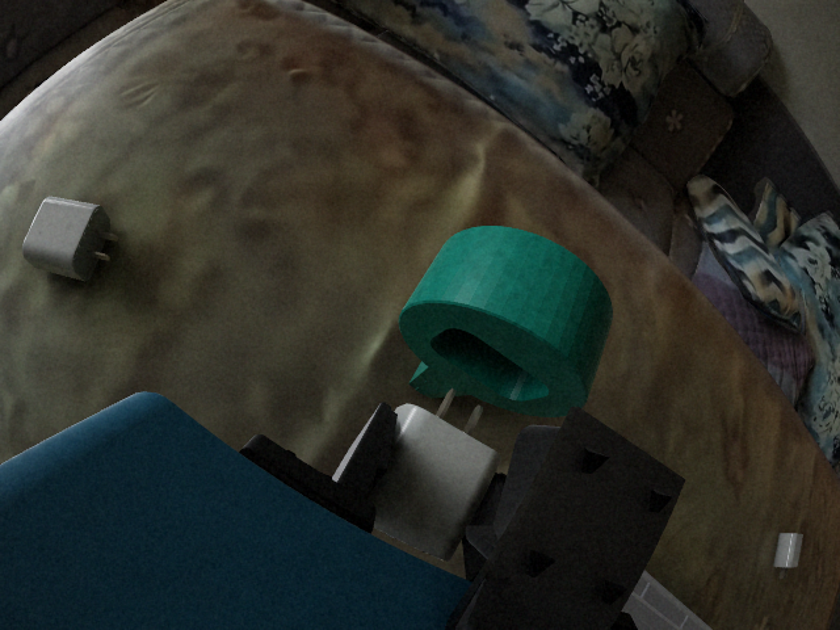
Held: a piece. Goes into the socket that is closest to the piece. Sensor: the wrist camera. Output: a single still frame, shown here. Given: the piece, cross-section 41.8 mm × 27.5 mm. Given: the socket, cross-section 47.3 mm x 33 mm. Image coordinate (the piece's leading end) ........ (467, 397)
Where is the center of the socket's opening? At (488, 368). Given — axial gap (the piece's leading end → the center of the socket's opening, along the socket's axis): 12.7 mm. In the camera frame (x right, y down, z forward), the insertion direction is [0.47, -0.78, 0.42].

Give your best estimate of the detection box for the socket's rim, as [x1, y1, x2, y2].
[430, 329, 548, 400]
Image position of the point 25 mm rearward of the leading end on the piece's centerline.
(437, 454)
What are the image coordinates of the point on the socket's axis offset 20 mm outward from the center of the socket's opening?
(465, 413)
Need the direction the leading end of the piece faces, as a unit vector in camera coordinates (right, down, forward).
[0.47, -0.78, 0.42]
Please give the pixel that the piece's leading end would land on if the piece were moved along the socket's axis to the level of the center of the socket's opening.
(480, 370)
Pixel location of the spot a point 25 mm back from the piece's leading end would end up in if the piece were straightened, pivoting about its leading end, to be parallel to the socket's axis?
(437, 454)
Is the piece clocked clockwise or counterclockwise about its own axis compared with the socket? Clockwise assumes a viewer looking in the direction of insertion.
Counterclockwise
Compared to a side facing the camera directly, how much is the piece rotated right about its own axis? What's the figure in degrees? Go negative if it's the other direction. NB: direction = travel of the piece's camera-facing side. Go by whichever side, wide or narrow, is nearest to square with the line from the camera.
17.4
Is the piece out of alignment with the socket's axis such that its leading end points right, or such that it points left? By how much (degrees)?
0.1° left
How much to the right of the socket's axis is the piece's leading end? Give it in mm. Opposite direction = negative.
-2.3
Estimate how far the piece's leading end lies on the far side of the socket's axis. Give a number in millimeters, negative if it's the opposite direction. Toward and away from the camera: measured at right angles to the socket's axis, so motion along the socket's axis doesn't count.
5.0
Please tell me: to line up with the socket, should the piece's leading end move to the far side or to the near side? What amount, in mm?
5.0 mm to the near side
